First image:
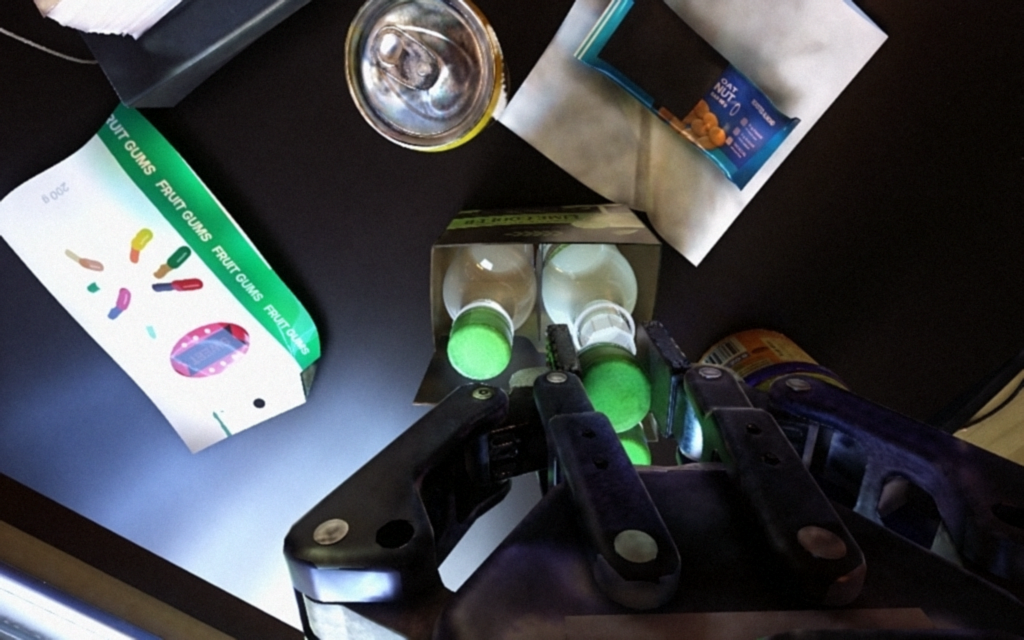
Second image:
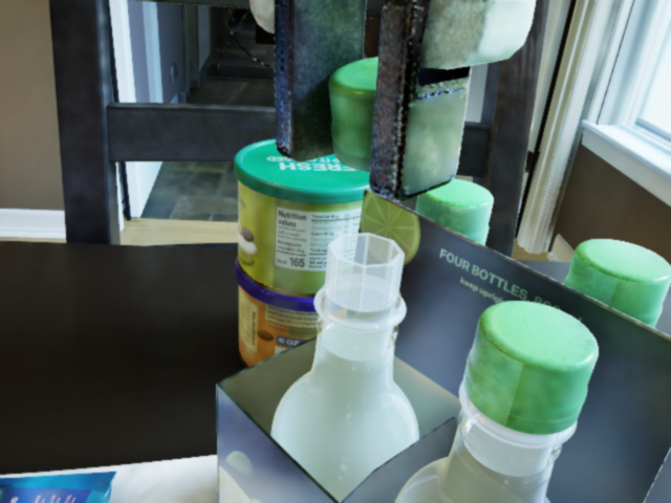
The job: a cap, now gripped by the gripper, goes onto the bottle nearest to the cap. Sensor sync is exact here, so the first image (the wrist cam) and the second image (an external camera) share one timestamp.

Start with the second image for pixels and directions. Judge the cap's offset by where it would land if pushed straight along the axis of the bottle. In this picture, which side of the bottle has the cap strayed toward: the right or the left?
It has strayed toward the right.
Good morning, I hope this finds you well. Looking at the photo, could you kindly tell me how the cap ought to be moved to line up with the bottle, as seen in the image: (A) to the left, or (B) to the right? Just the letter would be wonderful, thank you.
A
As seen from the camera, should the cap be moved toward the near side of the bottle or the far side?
far
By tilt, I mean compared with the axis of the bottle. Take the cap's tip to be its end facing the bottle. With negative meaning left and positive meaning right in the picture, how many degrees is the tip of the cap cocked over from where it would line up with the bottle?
9.0°
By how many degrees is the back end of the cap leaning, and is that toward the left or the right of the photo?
9.0°, toward the left.
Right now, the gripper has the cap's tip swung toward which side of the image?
Right
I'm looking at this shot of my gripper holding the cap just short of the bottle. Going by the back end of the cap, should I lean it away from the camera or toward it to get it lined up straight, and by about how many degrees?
Away from the camera, 8.6°
